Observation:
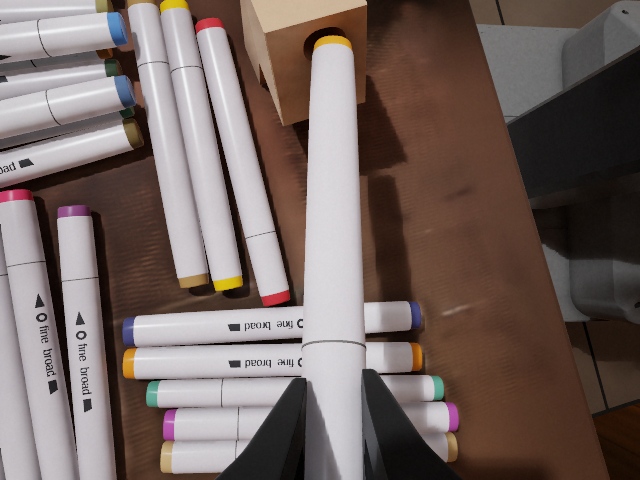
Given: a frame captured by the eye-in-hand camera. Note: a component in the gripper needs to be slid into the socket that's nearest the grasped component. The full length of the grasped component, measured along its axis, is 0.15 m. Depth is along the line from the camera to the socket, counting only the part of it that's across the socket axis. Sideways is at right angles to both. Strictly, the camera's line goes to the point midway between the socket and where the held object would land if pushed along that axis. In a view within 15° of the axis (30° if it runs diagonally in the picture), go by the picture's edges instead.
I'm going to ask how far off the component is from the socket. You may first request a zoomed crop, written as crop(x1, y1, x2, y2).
crop(270, 10, 440, 180)
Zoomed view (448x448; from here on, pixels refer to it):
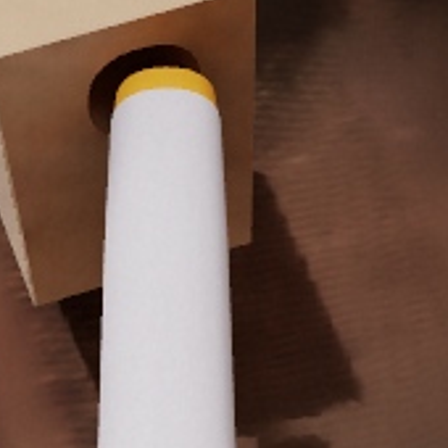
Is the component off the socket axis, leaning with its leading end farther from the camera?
yes
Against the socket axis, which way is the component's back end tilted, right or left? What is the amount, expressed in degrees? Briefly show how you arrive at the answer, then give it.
Leading end at [165, 102]
50 mm back along its center line: [165, 376]
If it were straight, that would be at [295, 363]
The difference has a component of 120.9 px left
At about 8.27 px/mm, that's 120.9 / 8.27 = 14.6 mm
Its back end leans asin(14.6 / 50) = 17° that way, so its leading end points right
So: left, 17 deg
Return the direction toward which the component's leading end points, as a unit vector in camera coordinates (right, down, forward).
[0.01, -0.87, 0.49]
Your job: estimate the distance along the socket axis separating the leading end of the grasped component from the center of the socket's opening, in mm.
2.8 mm
